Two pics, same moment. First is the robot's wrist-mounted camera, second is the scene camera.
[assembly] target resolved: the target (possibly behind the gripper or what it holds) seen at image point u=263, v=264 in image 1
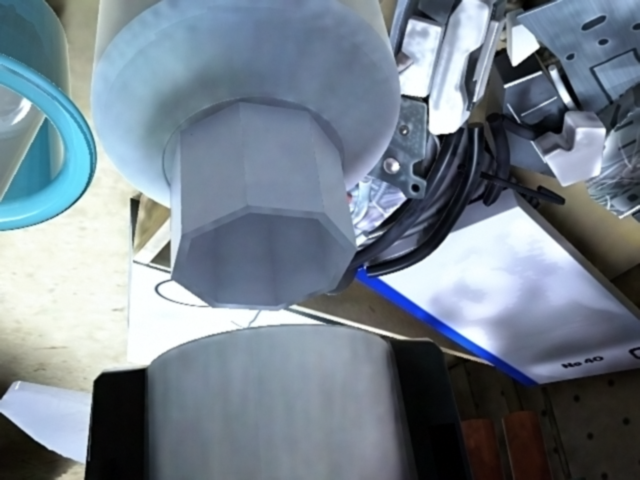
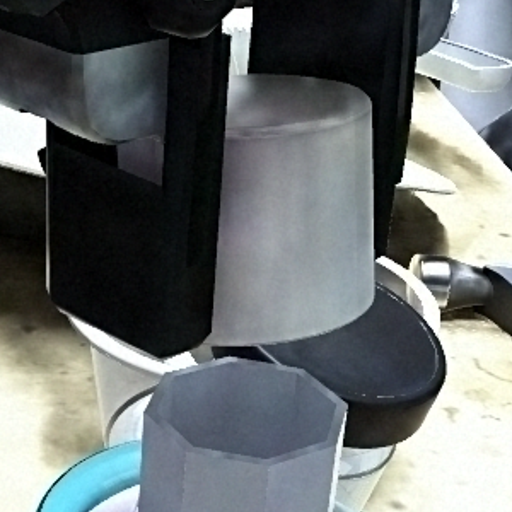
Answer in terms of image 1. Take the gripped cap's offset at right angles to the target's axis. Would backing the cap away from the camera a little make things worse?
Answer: Yes
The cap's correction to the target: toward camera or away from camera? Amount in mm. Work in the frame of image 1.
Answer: Toward camera, 2 mm.
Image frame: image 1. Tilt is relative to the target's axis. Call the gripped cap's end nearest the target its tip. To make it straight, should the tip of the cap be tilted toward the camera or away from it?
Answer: The tip should be tilted 10° away from the camera.
